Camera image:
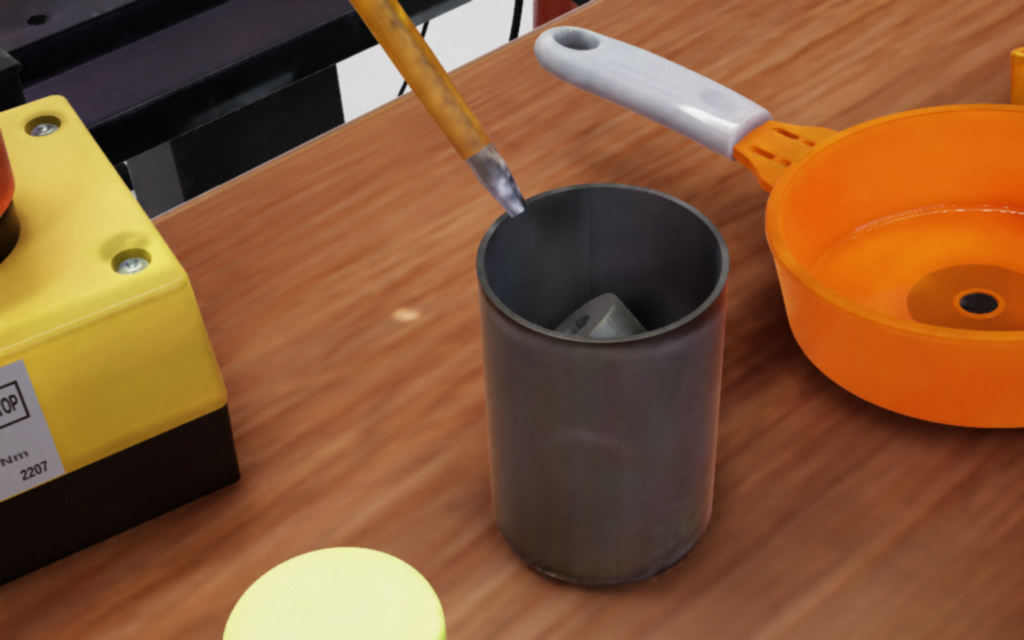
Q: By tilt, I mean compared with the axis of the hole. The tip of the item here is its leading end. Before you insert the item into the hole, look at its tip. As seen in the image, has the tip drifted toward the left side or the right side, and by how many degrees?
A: The left side, 7 degrees
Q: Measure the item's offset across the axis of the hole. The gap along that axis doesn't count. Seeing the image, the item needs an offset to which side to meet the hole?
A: The left
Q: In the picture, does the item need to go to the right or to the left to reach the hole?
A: It needs to go to the left.
